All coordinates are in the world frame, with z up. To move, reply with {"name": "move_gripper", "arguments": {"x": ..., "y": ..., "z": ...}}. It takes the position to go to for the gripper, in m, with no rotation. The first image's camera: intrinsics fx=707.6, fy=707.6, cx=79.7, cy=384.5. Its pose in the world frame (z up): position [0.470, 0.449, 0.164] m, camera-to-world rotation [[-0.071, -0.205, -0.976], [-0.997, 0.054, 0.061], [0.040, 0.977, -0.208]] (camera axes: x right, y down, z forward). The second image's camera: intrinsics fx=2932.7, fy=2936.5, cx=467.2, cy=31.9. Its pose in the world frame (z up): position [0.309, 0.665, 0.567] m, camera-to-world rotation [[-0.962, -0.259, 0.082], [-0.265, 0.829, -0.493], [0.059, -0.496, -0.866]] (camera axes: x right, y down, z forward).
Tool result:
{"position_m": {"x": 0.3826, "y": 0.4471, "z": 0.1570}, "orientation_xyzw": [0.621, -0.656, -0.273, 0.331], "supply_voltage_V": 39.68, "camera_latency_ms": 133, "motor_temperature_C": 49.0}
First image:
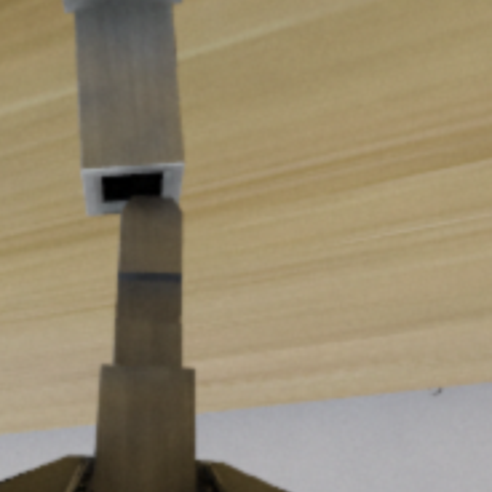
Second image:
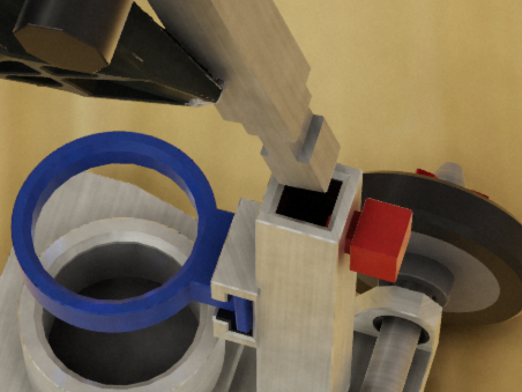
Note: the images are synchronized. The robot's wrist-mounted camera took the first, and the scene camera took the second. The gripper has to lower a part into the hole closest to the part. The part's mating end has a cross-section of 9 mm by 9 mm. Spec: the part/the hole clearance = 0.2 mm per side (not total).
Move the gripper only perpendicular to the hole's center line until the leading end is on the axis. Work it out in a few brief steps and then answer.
Now at {"x": 0.3826, "y": 0.4471, "z": 0.1570}
Move by {"x": 0.0002, "y": 0.0027, "z": 0.0000}
x: 0.3826 + 0.0002 = 0.3828
y: 0.4471 + 0.0027 = 0.4498
z: 0.1570 + 0.0000 = 0.1570
Answer: {"name": "move_gripper", "arguments": {"x": 0.3828, "y": 0.4498, "z": 0.1570}}
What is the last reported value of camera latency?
133 ms
